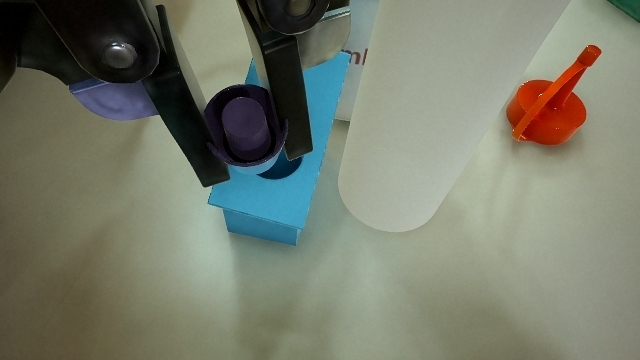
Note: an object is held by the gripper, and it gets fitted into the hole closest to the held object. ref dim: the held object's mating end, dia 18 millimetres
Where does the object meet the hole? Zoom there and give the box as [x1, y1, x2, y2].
[200, 80, 370, 250]
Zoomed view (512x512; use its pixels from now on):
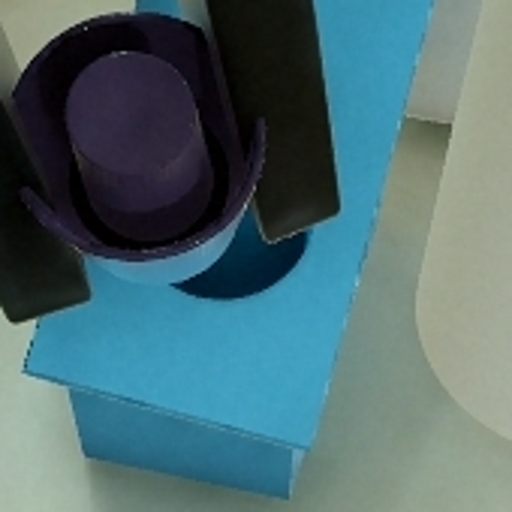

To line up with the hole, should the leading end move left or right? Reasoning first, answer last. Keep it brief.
Leading end at (156, 202), hole at (221, 206)
Gap along the axis ≈ 27.7 mm
Pushed straight in, it lands at (170, 249)
Its miss has a component of 50.5 px left
Scale that way ≈ 8.82 px/mm
Offset = 50.5 / 8.82 = 5.7 mm
Answer: right

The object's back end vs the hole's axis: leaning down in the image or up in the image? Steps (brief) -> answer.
Leading end at (156, 202)
20 mm back along its center line: (139, 143)
If it were straight, that would be at (140, 151)
The difference has a component of 7.3 px up in the image
At about 13.04 px/mm, that's 7.3 / 13.04 = 0.6 mm
Its back end leans asin(0.6 / 20) = 2° that way, so its leading end points down in the image
Answer: up

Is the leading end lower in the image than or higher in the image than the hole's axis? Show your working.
Leading end at (156, 202), hole at (221, 206)
Gap along the axis ≈ 27.7 mm
Pushed straight in, it lands at (170, 249)
Its miss has a component of 43.4 px down in the image
Scale that way ≈ 8.62 px/mm
Offset = 43.4 / 8.62 = 5.0 mm
Answer: lower
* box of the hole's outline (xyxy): [126, 115, 315, 299]
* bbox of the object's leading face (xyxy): [69, 119, 241, 286]
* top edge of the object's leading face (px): (158, 119)
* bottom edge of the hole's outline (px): (220, 300)
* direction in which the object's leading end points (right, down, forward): [-0.10, 0.14, 0.98]
